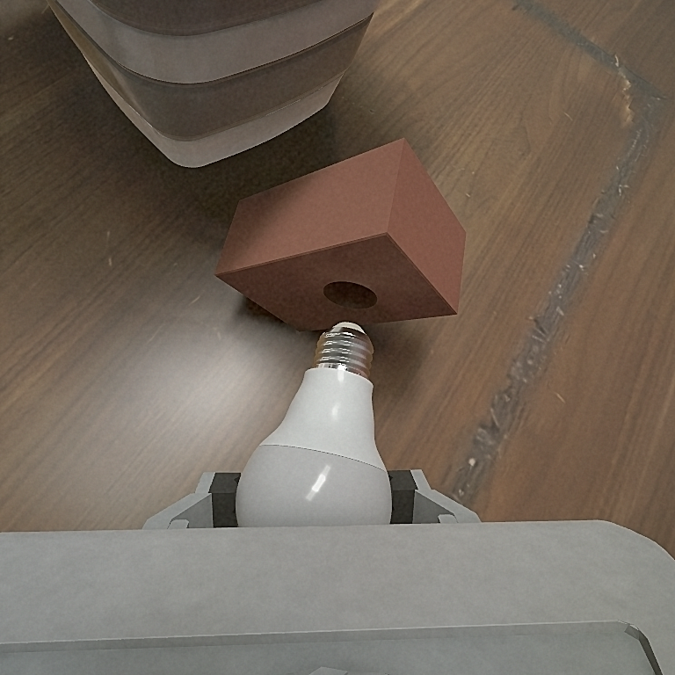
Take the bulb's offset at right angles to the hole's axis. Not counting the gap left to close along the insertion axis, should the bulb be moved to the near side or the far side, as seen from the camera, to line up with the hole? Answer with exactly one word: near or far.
far
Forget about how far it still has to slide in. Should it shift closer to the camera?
No
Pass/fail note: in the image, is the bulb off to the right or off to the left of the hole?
Off to the right
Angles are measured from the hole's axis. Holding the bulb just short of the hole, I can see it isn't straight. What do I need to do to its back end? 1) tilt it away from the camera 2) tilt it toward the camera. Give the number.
1
